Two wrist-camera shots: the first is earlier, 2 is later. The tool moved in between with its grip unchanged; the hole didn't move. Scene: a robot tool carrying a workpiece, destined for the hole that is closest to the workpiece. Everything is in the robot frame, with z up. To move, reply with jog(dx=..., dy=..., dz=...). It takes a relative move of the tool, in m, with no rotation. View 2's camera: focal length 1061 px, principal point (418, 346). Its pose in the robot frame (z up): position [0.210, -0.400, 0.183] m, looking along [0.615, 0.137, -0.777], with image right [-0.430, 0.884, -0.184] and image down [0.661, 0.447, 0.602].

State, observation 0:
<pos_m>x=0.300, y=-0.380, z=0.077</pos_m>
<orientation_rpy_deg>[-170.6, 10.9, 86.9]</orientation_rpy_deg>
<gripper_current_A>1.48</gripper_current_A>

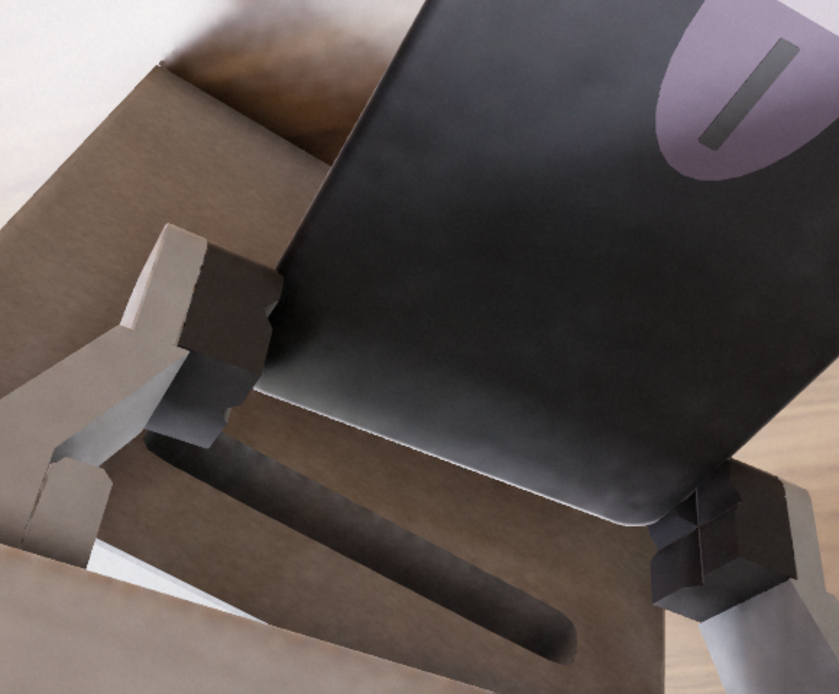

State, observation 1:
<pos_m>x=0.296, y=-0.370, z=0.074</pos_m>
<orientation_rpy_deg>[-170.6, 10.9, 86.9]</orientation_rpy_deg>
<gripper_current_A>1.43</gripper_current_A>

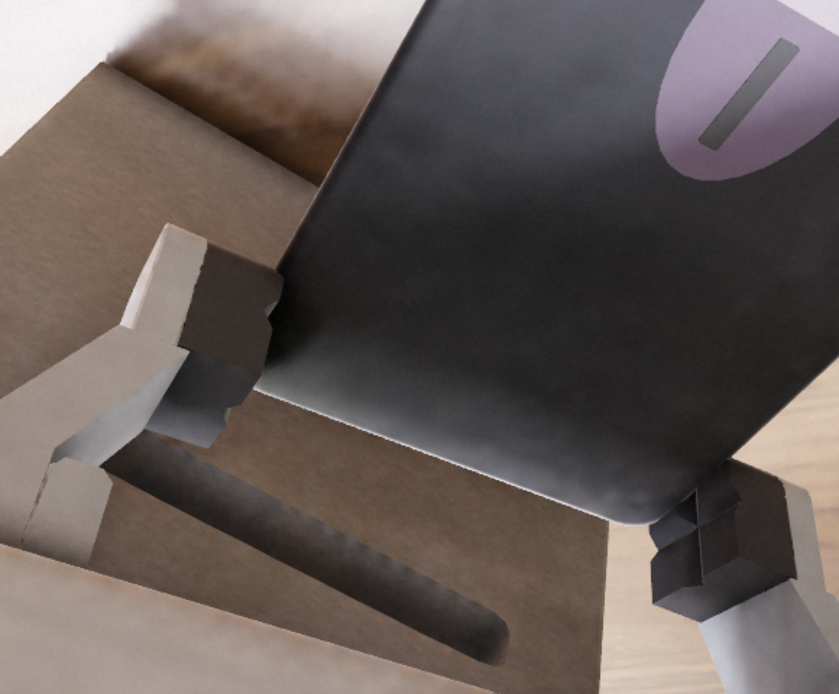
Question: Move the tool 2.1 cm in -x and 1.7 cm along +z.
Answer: jog(dx=-0.021, dy=0.000, dz=0.017)

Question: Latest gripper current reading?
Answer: 1.43 A
